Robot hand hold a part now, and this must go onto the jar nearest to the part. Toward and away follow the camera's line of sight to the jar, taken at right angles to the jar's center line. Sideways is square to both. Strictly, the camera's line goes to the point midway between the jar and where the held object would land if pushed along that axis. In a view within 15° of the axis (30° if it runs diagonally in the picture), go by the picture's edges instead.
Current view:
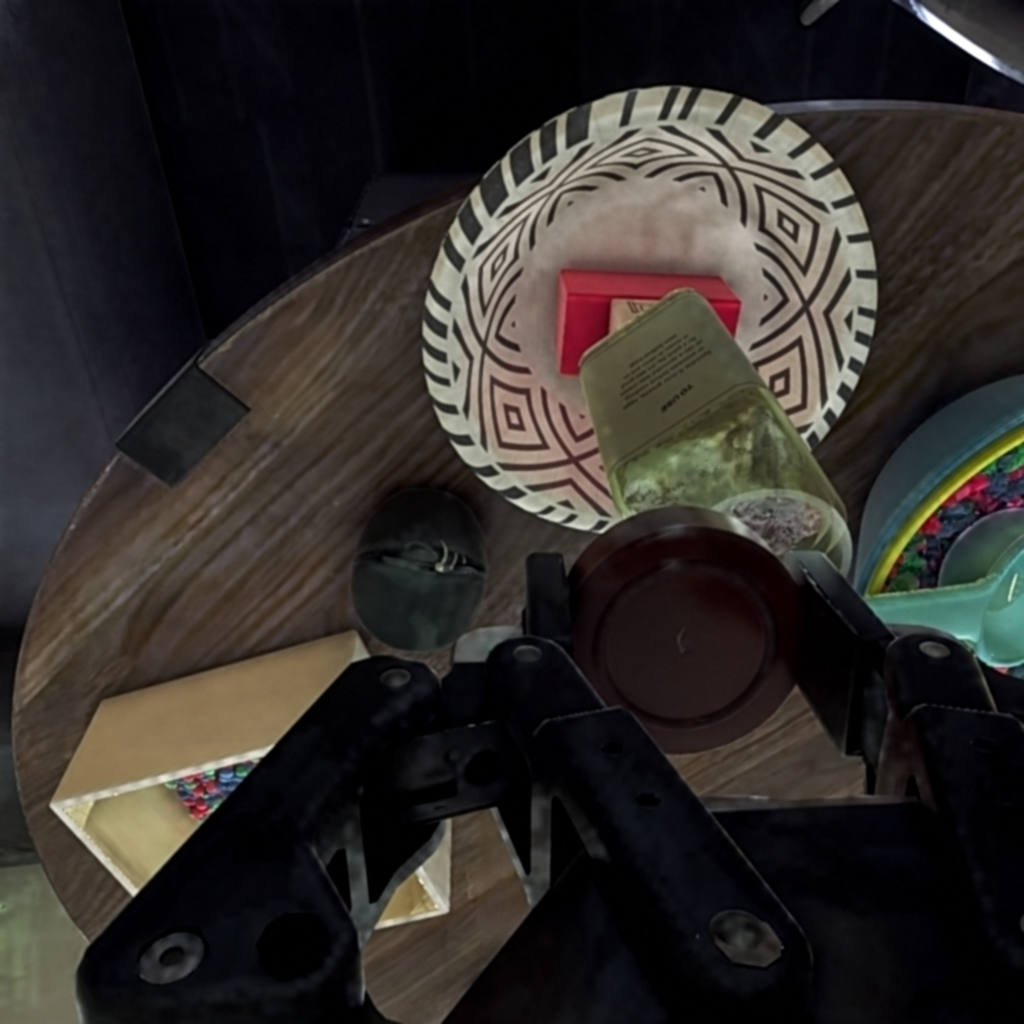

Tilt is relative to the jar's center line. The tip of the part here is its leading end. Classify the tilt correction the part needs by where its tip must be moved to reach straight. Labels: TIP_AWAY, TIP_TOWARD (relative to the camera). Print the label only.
TIP_TOWARD
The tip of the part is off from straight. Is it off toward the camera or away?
away
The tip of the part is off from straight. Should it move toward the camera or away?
toward
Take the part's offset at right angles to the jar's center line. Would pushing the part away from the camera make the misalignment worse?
No
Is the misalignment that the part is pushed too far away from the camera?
No
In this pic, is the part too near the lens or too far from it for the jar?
Too near
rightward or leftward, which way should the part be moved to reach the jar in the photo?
rightward
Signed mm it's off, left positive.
19.3 mm
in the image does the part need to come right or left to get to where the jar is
right
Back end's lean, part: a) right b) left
a
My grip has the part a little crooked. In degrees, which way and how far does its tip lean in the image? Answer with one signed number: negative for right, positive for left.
4°
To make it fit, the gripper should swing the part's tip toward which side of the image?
Right
